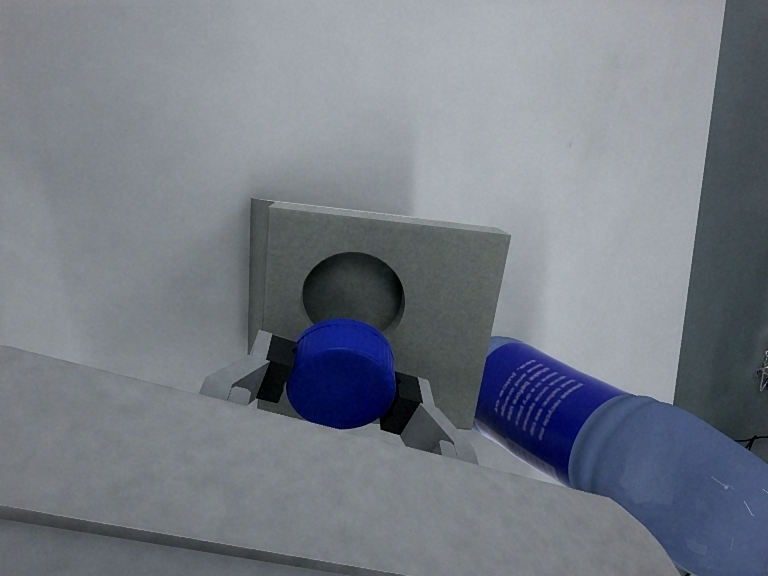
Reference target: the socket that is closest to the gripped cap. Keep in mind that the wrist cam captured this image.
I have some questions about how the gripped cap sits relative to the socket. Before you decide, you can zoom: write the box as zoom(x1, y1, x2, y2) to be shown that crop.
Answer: zoom(220, 200, 530, 510)
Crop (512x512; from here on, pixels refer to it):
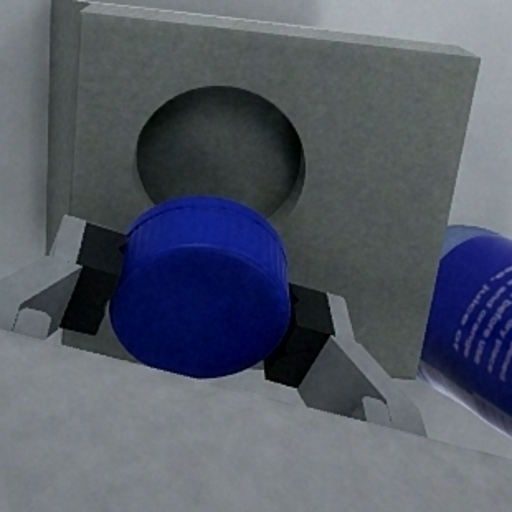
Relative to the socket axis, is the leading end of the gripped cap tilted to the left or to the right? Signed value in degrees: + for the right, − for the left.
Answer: 1
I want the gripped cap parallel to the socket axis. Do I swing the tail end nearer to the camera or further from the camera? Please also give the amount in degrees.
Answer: nearer, 13°
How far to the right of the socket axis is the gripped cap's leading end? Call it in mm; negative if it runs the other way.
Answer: -4.3
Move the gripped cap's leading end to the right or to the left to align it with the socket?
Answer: right
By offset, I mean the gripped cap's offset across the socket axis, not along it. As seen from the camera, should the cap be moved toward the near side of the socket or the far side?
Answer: near
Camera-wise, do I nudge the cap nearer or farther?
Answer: nearer
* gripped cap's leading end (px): [201, 265]
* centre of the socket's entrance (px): [219, 170]
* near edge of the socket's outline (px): [219, 85]
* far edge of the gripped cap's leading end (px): [202, 328]
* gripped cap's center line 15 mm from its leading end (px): [200, 308]
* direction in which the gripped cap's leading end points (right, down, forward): [-0.06, -0.50, 0.86]
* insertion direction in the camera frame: [-0.08, -0.29, 0.96]
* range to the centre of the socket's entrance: 19.5 cm
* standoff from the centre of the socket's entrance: 20.8 mm
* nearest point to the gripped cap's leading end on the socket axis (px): [220, 198]
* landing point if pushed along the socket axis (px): [202, 231]
